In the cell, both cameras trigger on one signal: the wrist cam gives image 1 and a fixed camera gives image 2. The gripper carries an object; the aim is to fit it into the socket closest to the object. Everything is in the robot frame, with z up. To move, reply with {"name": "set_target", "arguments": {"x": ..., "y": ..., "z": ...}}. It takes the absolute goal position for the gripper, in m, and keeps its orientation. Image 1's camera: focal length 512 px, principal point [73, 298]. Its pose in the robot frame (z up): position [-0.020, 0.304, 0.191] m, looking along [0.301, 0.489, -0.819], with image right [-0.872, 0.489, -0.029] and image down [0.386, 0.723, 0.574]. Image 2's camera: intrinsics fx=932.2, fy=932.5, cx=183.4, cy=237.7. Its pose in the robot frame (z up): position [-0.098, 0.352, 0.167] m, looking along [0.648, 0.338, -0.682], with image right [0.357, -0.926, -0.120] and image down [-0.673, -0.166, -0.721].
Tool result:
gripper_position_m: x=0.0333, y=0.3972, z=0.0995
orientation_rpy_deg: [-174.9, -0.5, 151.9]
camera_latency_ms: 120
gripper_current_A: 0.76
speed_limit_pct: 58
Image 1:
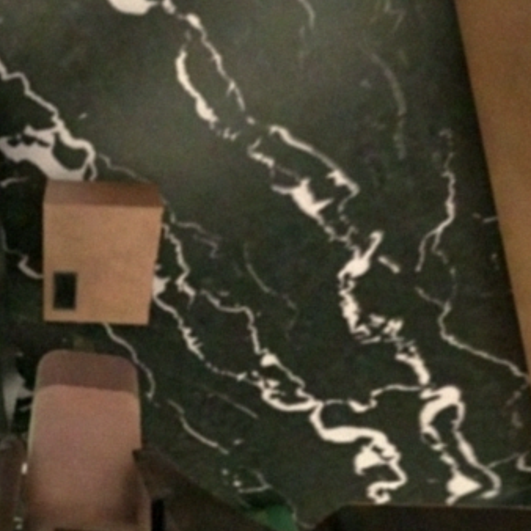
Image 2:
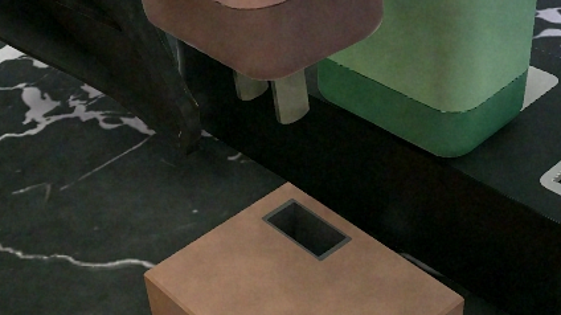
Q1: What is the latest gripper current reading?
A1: 0.76 A
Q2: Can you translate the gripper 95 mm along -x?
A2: {"name": "set_target", "arguments": {"x": -0.0617, "y": 0.3972, "z": 0.0995}}
